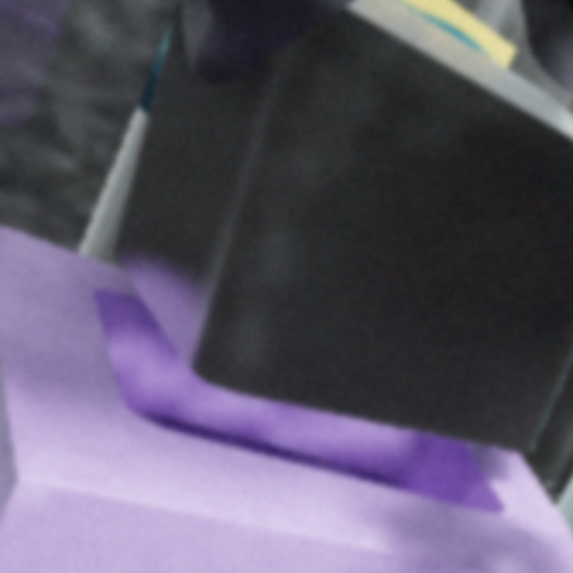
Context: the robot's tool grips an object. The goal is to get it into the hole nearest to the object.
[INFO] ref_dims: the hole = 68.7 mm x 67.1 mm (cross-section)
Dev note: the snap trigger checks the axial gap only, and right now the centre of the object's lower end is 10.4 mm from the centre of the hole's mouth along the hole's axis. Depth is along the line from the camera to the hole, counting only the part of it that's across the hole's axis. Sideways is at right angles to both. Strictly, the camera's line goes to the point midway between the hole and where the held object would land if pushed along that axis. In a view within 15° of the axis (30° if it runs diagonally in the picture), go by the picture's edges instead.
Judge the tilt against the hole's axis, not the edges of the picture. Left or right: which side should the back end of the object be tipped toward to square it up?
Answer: Right
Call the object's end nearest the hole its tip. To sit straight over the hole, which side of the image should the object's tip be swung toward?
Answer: Left
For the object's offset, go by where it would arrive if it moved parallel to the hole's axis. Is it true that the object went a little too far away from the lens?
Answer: Yes
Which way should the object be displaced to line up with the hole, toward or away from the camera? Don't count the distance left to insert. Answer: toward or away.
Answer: toward
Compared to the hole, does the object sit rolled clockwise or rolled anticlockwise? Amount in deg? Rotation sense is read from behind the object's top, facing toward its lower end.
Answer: 7 degrees anticlockwise
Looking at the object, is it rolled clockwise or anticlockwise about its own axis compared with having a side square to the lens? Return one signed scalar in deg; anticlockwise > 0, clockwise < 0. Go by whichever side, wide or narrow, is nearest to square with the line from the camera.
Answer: 22
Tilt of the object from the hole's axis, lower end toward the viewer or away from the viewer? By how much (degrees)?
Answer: 2 degrees away
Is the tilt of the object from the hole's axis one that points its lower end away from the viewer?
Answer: Yes
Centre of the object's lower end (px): (344, 362)
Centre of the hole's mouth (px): (318, 409)
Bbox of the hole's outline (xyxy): [89, 280, 512, 518]
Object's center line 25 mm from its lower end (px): (375, 278)
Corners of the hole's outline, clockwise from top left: (89, 280), (439, 403), (512, 518), (128, 419)
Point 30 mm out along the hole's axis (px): (369, 311)
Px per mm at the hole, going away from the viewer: 1.5
